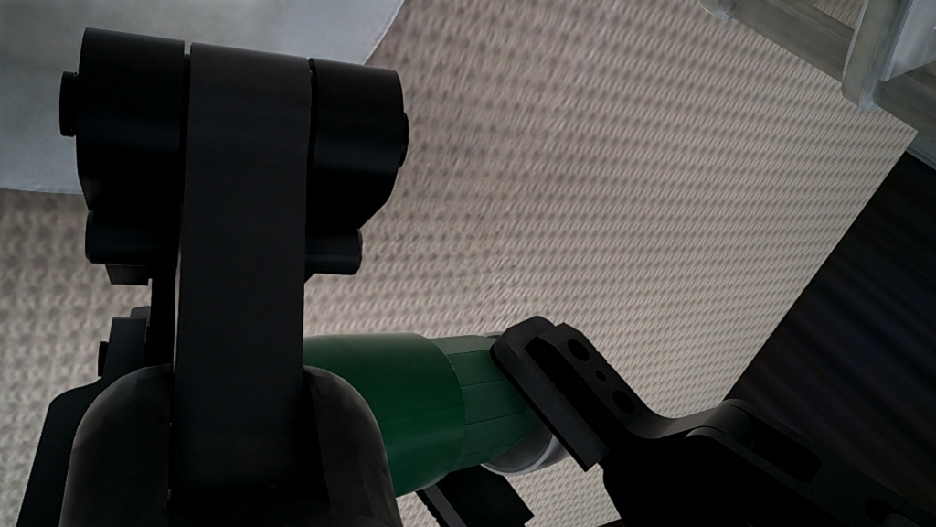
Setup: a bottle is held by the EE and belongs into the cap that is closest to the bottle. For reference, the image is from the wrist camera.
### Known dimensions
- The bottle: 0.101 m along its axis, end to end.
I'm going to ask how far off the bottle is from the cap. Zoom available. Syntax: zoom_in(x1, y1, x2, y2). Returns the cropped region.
zoom_in(350, 247, 630, 527)
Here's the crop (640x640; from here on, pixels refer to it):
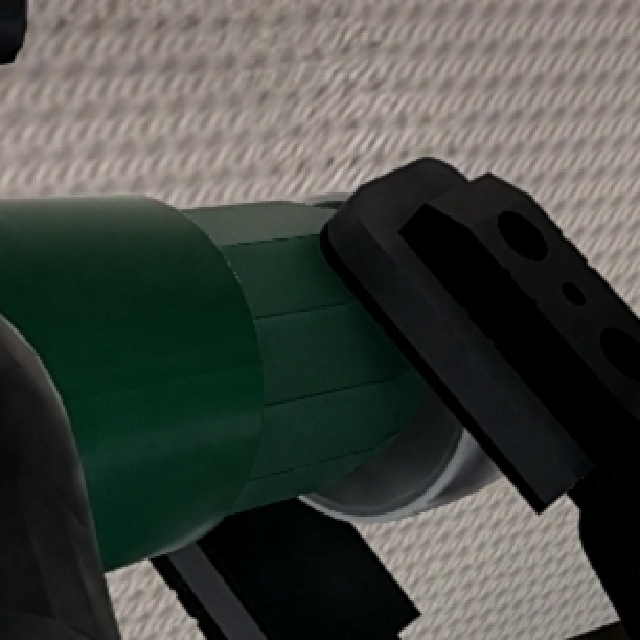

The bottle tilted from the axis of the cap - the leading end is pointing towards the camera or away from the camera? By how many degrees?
0 degrees
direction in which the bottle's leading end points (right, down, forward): [0.67, 0.00, 0.74]
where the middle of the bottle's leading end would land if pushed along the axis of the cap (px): [340, 333]
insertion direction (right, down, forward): [0.67, 0.00, 0.74]
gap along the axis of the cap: 1.7 mm
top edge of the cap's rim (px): [315, 212]
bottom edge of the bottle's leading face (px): [355, 466]
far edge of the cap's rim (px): [240, 377]
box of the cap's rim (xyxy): [238, 212, 463, 505]
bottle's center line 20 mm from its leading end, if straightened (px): [210, 358]
